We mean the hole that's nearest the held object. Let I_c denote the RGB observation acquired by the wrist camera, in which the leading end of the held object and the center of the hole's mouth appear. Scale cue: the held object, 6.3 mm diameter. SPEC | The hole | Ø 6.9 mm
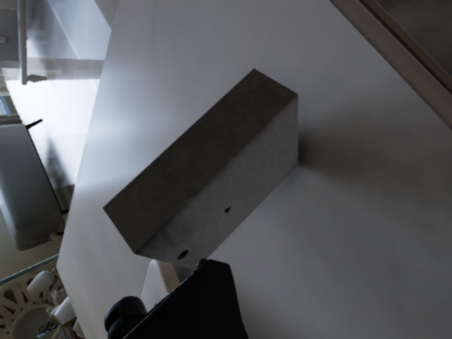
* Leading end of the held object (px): (199, 261)
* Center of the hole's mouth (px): (182, 254)
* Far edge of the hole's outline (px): (184, 256)
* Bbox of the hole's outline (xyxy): [177, 250, 188, 259]
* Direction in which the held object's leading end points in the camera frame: [-0.68, -0.64, 0.34]
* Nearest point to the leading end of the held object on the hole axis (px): (194, 268)
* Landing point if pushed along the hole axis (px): (188, 247)

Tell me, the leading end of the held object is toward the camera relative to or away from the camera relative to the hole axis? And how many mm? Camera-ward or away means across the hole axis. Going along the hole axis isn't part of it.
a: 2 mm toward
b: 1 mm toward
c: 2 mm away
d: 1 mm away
a

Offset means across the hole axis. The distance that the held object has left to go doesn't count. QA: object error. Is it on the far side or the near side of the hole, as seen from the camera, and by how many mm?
Near side, 2 mm

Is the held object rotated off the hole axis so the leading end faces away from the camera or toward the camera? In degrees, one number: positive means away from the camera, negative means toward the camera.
-8
